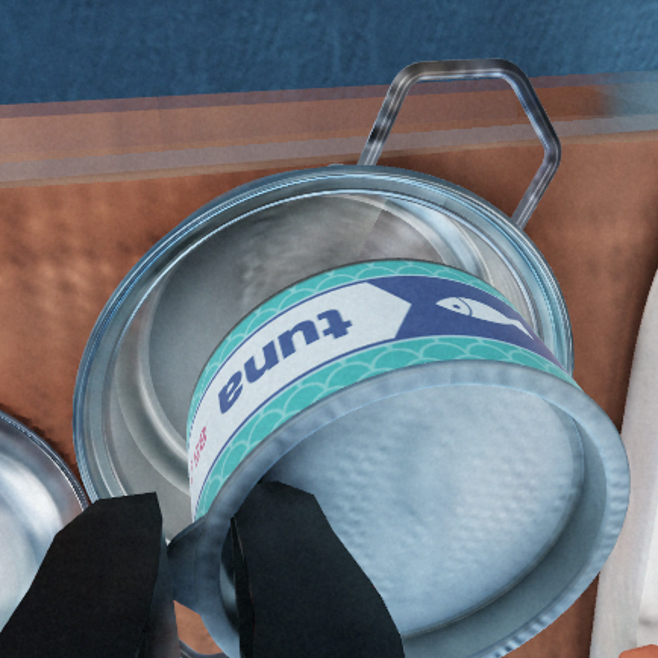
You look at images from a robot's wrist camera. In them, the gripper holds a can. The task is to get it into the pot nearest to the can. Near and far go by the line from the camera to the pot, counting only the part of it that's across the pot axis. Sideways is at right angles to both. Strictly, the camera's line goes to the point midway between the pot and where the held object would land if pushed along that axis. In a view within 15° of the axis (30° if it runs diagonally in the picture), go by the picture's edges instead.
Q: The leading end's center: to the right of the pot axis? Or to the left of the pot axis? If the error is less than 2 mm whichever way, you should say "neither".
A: Right

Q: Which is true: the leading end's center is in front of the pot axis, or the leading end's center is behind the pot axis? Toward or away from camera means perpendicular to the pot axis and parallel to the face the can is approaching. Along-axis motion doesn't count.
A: In front

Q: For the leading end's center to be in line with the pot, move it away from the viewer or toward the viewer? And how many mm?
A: Away, 7 mm

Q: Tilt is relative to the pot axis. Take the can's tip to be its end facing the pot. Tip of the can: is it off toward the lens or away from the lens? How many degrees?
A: Toward the lens, 5°

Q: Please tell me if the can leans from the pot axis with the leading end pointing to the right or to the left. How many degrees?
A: Right, 3°

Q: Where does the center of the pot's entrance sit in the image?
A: (342, 418)

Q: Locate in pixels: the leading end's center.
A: (369, 418)

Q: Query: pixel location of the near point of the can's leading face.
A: (303, 273)

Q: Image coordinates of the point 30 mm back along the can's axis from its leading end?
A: (419, 542)

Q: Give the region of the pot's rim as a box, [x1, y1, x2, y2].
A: [85, 180, 567, 606]

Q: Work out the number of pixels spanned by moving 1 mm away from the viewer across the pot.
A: 4.1

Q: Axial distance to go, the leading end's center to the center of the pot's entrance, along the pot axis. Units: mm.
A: 13 mm

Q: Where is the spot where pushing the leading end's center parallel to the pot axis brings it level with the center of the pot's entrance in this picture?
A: (351, 381)

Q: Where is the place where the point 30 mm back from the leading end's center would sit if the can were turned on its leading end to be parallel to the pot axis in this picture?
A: (423, 527)
